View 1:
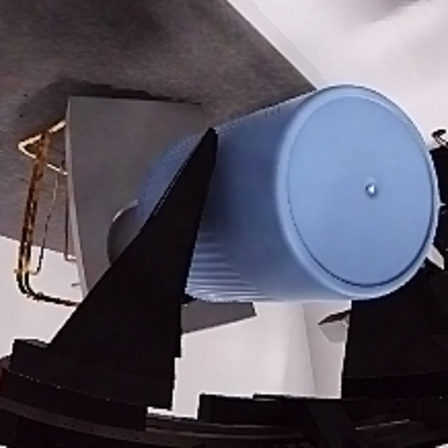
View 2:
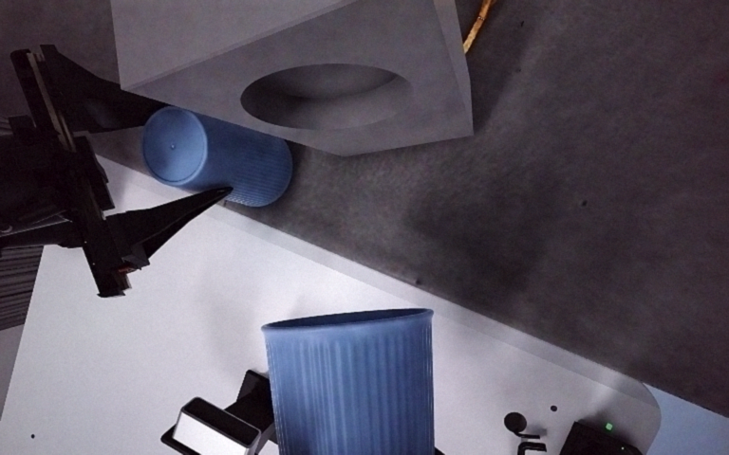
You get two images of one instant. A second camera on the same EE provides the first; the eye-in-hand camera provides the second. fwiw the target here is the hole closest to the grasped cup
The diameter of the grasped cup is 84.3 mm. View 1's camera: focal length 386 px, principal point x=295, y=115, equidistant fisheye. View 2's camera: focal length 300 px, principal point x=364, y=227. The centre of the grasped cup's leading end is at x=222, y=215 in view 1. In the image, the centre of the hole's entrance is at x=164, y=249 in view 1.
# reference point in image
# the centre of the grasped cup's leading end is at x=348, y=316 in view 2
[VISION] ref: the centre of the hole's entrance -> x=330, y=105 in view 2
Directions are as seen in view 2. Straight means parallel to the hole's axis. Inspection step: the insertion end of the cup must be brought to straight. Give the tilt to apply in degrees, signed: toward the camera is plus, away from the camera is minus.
15.5°

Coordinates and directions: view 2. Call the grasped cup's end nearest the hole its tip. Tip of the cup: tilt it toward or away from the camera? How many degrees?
Toward, 15.5°

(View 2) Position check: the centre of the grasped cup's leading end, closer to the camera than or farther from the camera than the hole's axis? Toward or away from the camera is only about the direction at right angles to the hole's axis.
Closer

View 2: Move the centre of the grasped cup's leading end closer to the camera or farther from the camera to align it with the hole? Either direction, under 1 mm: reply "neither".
Farther
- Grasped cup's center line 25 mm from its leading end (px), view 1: x=242, y=212
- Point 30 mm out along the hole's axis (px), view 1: x=177, y=239
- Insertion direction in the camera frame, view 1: [-0.56, 0.51, 0.65]
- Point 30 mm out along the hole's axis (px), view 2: x=335, y=163
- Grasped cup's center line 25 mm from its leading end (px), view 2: x=352, y=369
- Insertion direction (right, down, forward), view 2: [-0.08, -1.00, -0.05]
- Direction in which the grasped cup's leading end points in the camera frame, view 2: [-0.09, -0.97, 0.22]
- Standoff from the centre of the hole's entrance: 10.79 cm
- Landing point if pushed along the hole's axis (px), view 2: x=330, y=99
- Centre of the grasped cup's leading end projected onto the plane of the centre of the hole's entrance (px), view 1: x=161, y=260

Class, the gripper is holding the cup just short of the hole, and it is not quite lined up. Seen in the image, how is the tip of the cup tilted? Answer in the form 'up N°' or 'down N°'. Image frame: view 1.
up 15.4°
